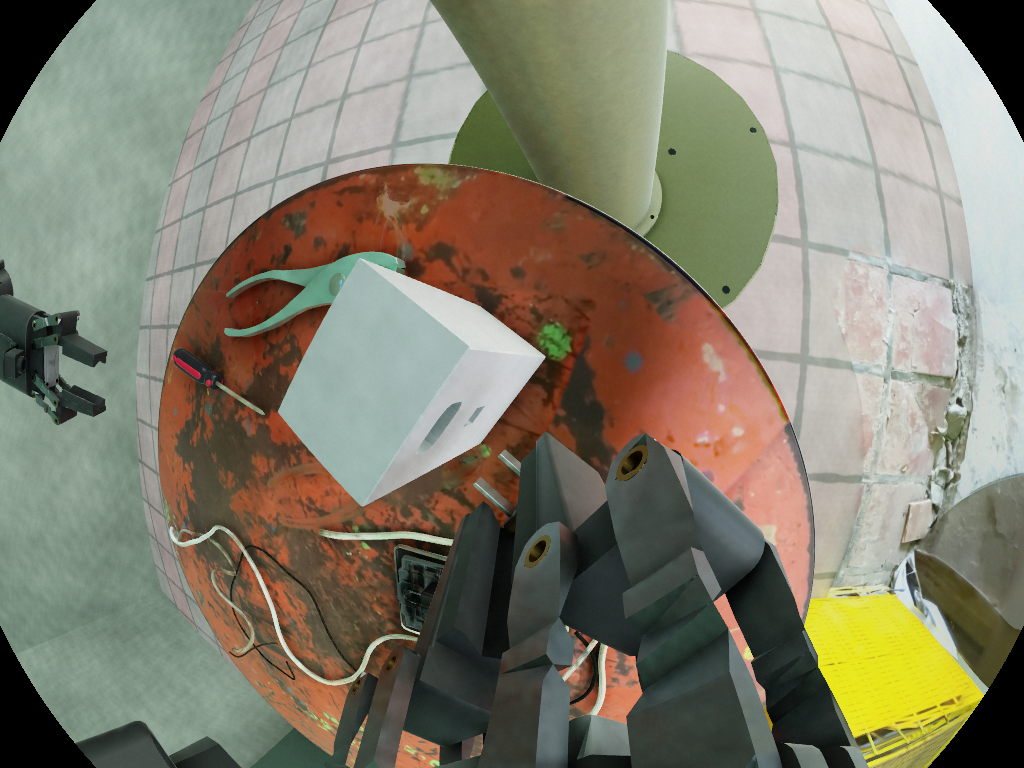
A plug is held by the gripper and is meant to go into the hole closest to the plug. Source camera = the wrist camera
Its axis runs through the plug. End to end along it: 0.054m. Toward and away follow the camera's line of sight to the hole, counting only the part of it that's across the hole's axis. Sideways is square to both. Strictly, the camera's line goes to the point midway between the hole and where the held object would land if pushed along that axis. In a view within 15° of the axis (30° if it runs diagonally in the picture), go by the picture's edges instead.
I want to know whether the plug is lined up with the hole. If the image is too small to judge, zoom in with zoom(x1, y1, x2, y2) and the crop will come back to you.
zoom(410, 360, 570, 520)
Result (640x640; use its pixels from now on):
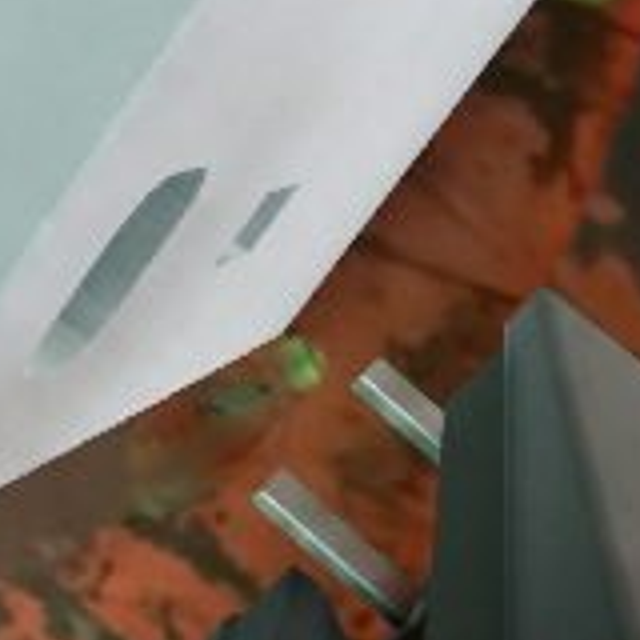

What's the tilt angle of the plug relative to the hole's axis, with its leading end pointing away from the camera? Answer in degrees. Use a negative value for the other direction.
-4

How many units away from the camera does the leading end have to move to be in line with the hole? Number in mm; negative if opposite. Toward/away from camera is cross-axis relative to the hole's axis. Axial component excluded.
2.1

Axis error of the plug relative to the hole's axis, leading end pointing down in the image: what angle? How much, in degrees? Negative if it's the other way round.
-2

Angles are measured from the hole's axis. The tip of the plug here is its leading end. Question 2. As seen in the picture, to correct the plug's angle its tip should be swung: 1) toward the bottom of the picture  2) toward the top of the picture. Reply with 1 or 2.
1

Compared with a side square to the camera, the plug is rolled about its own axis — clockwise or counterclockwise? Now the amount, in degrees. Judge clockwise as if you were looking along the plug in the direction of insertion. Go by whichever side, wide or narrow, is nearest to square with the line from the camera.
counterclockwise, 23°
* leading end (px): [314, 428]
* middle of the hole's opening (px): [115, 273]
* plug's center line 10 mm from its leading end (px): [407, 510]
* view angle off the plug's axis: 89°
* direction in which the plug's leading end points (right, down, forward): [-0.75, -0.65, 0.12]
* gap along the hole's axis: 21.3 mm
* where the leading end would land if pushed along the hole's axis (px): [120, 259]
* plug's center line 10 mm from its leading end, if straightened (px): [409, 508]
